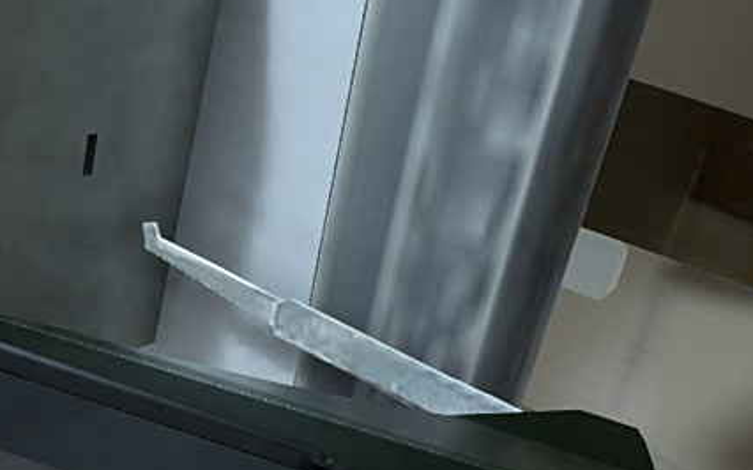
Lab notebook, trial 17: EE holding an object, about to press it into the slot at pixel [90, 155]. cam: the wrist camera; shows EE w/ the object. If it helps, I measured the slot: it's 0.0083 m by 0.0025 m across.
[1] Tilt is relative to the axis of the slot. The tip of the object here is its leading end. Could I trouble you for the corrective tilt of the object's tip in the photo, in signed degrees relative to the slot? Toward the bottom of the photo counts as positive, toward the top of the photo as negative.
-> -2°
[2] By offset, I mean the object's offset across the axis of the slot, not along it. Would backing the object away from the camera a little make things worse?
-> Yes
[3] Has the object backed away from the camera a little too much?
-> Yes
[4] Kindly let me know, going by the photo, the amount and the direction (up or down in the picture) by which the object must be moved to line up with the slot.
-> Up, 8.3 mm
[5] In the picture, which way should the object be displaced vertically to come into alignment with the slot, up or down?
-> Up
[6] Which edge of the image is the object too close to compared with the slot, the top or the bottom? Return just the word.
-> bottom
